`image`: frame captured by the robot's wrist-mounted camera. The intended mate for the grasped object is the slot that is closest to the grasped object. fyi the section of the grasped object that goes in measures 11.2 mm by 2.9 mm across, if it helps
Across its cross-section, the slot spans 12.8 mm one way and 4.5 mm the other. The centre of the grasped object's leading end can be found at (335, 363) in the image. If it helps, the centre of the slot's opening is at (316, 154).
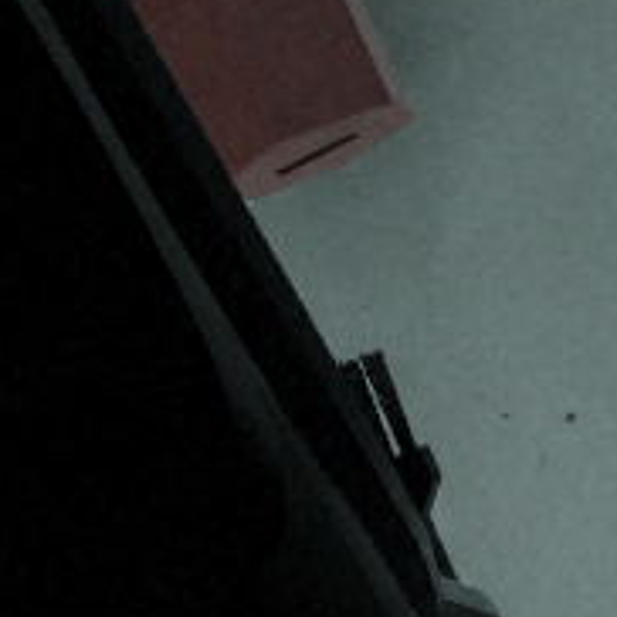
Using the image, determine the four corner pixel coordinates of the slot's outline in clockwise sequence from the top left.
(272, 173), (352, 132), (360, 136), (282, 175)
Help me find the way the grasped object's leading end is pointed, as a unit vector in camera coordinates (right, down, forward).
[-0.39, -0.92, 0.01]
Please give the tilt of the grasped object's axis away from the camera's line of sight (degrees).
84
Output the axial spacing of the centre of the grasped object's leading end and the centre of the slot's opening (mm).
28.4
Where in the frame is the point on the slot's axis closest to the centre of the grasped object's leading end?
(399, 339)
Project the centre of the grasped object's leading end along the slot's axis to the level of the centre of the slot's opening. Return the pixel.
(239, 145)
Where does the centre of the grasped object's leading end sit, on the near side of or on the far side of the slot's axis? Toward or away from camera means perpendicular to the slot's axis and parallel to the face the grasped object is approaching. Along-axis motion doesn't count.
Near side
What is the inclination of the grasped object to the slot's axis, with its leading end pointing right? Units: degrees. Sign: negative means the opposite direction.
1
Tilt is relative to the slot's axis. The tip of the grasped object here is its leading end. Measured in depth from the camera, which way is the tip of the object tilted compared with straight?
Away from the camera
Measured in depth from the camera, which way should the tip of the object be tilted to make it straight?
Toward the camera
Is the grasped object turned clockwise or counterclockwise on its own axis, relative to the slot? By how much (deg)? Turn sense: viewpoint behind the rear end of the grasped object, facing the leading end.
8° counterclockwise
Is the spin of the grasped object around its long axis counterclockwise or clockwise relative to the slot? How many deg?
8° counterclockwise
